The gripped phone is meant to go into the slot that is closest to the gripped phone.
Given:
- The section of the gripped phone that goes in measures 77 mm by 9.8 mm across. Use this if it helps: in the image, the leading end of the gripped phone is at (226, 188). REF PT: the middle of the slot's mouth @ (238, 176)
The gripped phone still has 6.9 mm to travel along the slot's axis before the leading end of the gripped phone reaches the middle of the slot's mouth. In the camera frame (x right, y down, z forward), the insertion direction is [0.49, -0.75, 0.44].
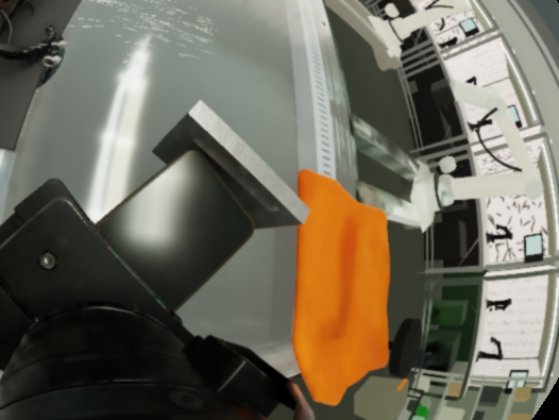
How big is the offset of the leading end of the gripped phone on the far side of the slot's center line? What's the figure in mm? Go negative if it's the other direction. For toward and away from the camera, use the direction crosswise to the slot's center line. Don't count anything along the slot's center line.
11
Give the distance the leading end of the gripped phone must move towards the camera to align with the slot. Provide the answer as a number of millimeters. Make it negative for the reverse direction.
11
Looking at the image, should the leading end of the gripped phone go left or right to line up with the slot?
Right
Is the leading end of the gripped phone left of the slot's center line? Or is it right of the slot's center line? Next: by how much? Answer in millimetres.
2 mm left
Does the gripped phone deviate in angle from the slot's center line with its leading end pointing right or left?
Right
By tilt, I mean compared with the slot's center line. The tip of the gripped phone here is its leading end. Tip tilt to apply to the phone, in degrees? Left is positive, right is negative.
+15°
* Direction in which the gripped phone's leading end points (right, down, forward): [0.70, -0.62, 0.36]
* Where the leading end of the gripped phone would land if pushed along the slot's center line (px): (231, 181)
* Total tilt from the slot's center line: 15 degrees
